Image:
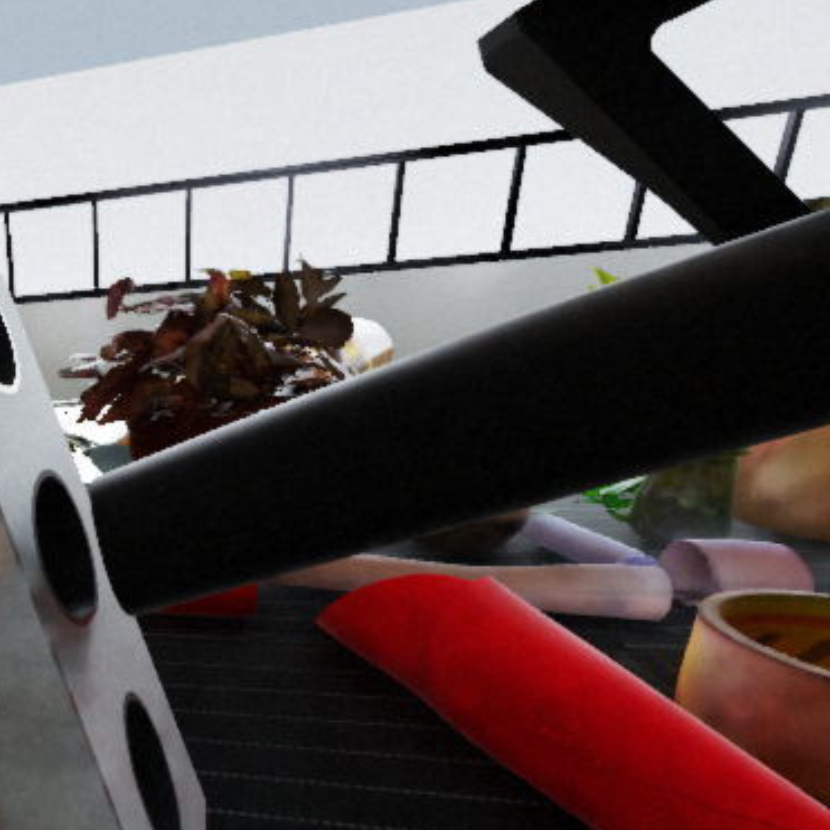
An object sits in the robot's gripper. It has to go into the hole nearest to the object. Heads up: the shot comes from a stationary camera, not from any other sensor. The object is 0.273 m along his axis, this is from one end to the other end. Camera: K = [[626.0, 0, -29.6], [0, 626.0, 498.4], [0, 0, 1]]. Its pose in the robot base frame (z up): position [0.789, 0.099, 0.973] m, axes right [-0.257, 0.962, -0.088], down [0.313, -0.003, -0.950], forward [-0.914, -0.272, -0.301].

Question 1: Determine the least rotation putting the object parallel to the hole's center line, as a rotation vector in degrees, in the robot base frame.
[0, -1, 1]
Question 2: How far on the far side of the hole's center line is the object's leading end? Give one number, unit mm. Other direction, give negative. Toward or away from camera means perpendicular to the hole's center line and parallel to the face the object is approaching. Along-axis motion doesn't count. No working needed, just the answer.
+2
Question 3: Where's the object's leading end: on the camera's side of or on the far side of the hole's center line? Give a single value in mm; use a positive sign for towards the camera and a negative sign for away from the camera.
-2
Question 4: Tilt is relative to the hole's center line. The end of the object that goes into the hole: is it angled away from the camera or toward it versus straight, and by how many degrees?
Away from the camera, 2°
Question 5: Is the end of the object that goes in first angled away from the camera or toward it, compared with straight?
away
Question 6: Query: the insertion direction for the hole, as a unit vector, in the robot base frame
[0.00, -0.93, -0.36]
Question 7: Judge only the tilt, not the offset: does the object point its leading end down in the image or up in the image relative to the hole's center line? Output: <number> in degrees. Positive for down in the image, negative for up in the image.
0
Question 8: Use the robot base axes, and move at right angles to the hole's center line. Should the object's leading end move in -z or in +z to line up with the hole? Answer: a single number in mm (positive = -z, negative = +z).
-4
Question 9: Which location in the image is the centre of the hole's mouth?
(66, 543)
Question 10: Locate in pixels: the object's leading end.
(112, 544)
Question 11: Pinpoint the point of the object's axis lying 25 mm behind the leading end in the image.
(225, 507)
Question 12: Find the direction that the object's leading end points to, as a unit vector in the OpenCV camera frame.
[-0.86, 0.34, 0.39]
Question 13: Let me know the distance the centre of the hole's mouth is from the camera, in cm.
14.5 cm
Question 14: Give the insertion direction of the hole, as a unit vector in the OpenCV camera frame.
[-0.87, 0.34, 0.36]
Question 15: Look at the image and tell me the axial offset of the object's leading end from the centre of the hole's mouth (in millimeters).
9
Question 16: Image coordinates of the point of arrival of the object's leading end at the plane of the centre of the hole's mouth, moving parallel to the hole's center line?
(73, 557)
